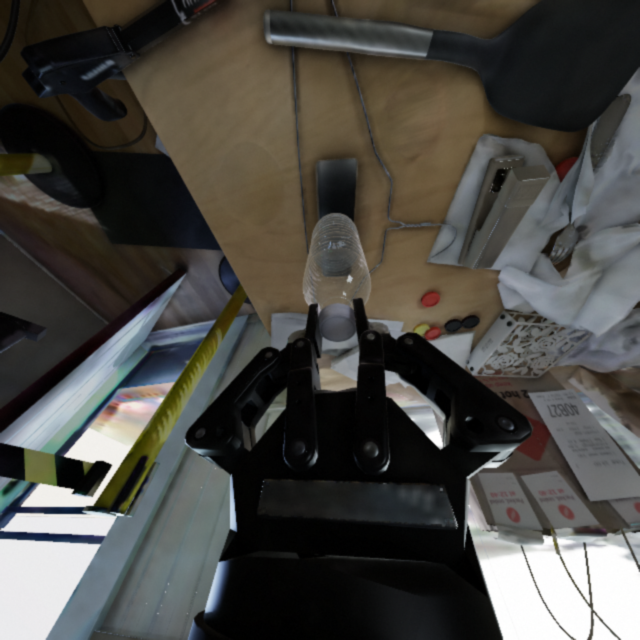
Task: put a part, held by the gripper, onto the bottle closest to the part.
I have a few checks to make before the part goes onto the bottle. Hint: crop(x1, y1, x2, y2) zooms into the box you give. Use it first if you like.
crop(290, 260, 390, 360)
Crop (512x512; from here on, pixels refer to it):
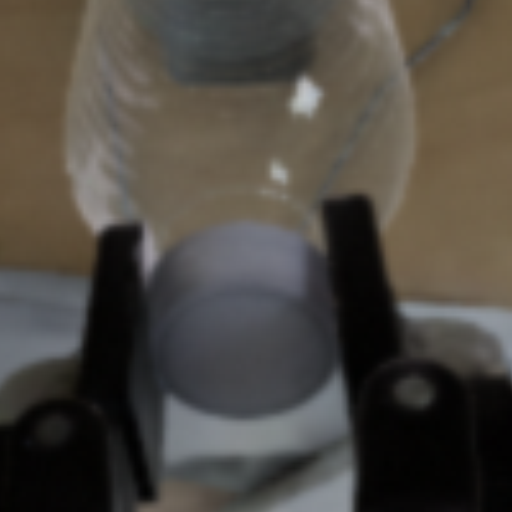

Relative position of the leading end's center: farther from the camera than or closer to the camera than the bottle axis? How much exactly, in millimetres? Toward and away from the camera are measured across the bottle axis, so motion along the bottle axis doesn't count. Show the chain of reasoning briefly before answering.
Leading end at (242, 299), bottle at (240, 265)
Gap along the axis ≈ 10.1 mm
Pushed straight on, it lands at (240, 257)
Its miss has a component of 7.9 px closer to the camera
Scale that way ≈ 5.23 px/mm
Offset = 7.9 / 5.23 = 1.5 mm
=> Closer, 1.5 mm

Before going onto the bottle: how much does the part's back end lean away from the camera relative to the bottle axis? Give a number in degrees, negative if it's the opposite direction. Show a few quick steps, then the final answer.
Leading end at (242, 299)
10 mm back along its center line: (243, 346)
If it were straight, that would be at (243, 345)
The difference has a component of 1.2 px farther from the camera
At about 5.43 px/mm, that's 1.2 / 5.43 = 0.2 mm
Its back end leans asin(0.2 / 10) = 1° that way, so its leading end points closer to the camera
=> 1

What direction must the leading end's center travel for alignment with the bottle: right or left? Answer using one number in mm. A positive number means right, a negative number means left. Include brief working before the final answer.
Leading end at (242, 299), bottle at (240, 265)
Gap along the axis ≈ 10.1 mm
Pushed straight on, it lands at (240, 257)
Its miss has a component of 0.4 px right
Scale that way ≈ 6.58 px/mm
Offset = 0.4 / 6.58 = 0.1 mm
=> -0.1
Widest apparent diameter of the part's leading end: 196 px
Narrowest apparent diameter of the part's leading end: 148 px
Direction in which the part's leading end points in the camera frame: [0.05, -0.65, 0.76]
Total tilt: 1 degree
